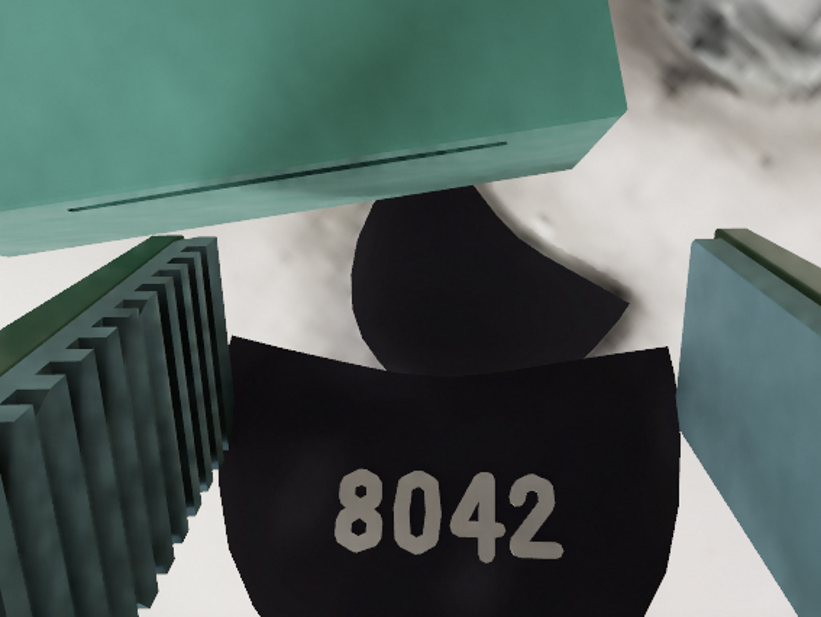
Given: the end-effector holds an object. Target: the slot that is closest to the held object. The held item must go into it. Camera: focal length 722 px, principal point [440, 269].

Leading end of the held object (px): [450, 338]
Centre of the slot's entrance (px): [289, 176]
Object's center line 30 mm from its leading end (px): [440, 611]
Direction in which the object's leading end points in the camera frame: [0.04, -0.94, 0.33]
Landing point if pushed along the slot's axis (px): [420, 155]

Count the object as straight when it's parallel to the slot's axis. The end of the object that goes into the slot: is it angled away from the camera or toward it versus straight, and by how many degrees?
Away from the camera, 14°

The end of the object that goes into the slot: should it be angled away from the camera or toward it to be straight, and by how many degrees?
Toward the camera, 14°

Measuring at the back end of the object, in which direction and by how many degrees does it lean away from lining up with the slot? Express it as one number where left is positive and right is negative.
+12°

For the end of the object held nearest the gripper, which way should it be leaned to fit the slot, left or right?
right

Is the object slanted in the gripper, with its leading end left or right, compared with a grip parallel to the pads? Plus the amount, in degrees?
Right, 3 degrees
